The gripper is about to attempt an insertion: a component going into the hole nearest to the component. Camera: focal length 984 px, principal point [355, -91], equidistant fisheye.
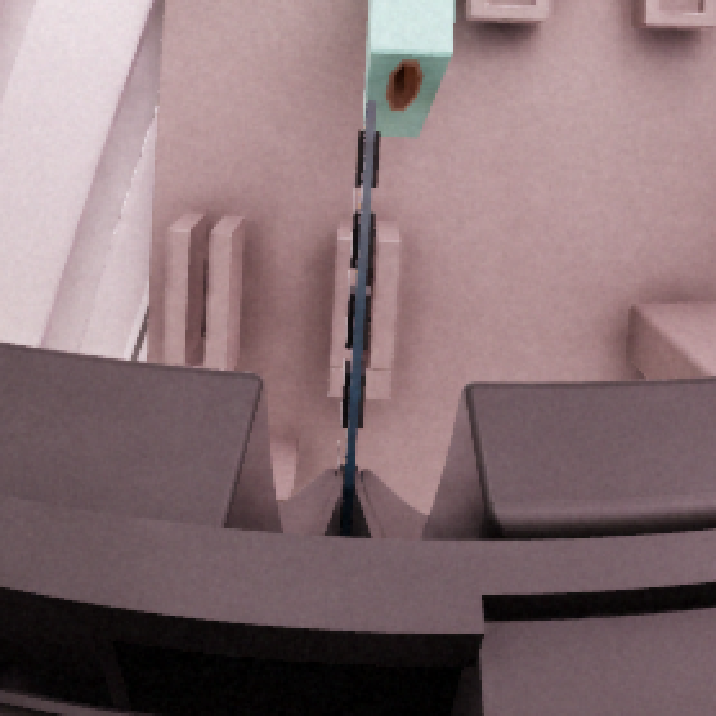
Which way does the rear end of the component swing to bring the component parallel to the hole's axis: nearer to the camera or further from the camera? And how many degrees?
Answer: nearer, 8°
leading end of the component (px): [370, 106]
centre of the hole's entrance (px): [403, 88]
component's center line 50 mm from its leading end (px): [353, 403]
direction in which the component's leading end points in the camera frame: [0.06, -0.97, 0.26]
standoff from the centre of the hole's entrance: 3.2 mm
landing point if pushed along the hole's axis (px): [371, 88]
